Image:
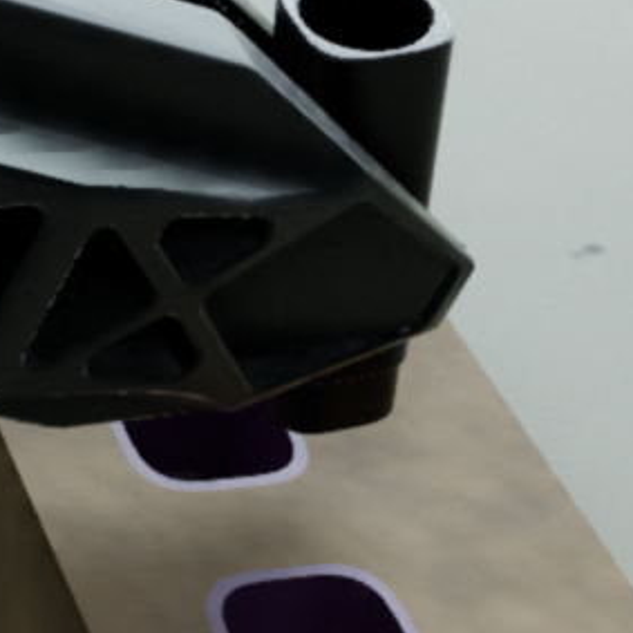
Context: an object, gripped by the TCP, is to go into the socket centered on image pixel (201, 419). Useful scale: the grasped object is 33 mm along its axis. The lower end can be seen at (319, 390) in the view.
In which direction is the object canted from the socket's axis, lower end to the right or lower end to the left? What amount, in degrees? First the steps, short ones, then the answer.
Lower end at (319, 390)
30 mm back along its center line: (361, 48)
If it were straight, that would be at (414, 47)
The difference has a component of 50.4 px to the left
At about 15.17 px/mm, that's 50.4 / 15.17 = 3.3 mm
Its rear end leans asin(3.3 / 30) = 6° that way, so its lower end points to the right
Answer: right, 6°

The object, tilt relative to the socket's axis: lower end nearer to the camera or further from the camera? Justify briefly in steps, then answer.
If it were straight, the object would be seen about 53° from end-on
It's seen about 49° from end-on
Its rear end leans 53 - 49 = 4° nearer to the camera, so its lower end points further from the camera
Answer: further

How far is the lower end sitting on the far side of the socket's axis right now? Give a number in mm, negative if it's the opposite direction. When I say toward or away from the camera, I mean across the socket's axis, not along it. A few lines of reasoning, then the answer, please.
Lower end at (319, 390), socket at (201, 419)
Gap along the axis ≈ 7.7 mm
Pushed straight in, it lands at (296, 470)
Its miss has a component of 21.3 px nearer to the camera
Scale that way ≈ 8.51 px/mm
Offset = 21.3 / 8.51 = 2.5 mm
Answer: -2.5

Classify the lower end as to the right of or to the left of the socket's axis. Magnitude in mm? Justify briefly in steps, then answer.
Lower end at (319, 390), socket at (201, 419)
Gap along the axis ≈ 7.7 mm
Pushed straight in, it lands at (296, 470)
Its miss has a component of 105.8 px to the right
Scale that way ≈ 13.63 px/mm
Offset = 105.8 / 13.63 = 7.8 mm
Answer: right, 7.8 mm
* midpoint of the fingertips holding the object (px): (445, 199)
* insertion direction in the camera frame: [-0.13, 0.88, 0.46]
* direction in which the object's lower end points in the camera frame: [0.00, 0.87, 0.49]
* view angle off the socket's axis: 51°
